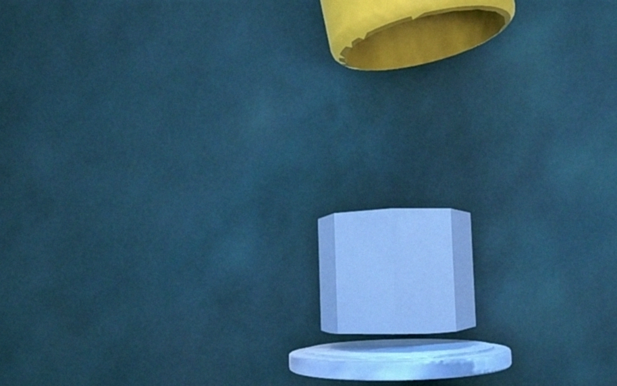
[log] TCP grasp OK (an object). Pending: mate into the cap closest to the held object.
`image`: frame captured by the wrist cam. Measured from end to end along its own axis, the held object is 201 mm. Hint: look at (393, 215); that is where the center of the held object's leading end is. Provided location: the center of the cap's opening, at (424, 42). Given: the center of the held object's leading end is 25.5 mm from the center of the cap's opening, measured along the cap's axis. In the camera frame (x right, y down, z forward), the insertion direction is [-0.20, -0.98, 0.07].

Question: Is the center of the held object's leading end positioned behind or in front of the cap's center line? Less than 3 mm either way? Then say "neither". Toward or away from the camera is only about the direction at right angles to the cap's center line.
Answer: neither

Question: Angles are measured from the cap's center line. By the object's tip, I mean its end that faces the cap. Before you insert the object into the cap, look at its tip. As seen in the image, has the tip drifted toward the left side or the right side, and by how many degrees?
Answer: The right side, 9.6 degrees

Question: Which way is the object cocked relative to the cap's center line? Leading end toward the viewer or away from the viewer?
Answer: away

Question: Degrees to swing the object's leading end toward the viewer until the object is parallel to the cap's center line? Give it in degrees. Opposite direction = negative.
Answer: 2.5

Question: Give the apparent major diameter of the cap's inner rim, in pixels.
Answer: 165 px

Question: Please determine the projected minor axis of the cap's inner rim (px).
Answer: 45 px

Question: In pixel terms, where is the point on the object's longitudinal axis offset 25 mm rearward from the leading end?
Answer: (399, 376)

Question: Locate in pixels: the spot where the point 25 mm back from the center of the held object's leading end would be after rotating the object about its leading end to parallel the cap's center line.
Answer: (426, 373)

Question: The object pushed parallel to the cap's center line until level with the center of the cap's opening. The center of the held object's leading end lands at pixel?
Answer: (360, 60)
